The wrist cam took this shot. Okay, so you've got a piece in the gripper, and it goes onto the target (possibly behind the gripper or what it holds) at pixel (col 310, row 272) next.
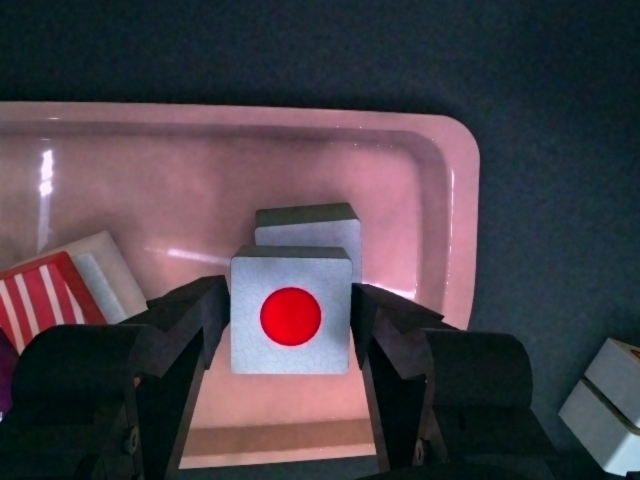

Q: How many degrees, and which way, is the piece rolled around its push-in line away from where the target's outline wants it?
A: 6° clockwise.

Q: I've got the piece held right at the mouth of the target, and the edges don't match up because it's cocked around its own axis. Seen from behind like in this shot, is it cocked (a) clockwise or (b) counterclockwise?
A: a

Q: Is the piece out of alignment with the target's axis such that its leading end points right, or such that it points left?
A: right

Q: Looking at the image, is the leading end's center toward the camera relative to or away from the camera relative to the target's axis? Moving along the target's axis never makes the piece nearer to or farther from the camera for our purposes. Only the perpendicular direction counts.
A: away

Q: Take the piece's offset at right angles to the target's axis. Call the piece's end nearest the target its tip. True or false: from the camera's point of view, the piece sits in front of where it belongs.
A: False

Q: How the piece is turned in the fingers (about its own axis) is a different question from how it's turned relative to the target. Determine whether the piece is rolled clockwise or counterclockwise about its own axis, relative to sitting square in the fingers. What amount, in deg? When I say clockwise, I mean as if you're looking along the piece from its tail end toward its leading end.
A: 0 degrees

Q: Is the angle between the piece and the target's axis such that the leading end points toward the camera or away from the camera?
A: away

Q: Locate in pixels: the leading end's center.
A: [291, 298]

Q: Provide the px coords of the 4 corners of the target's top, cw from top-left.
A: [252, 227], [361, 218], [363, 314], [263, 324]

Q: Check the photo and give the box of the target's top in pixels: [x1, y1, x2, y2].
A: [252, 218, 363, 324]

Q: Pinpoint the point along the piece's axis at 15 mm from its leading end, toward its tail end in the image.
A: [290, 311]

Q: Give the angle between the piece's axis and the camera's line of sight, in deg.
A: 16

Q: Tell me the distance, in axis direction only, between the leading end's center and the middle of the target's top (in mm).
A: 5.1

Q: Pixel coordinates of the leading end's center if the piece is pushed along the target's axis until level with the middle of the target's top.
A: [290, 291]
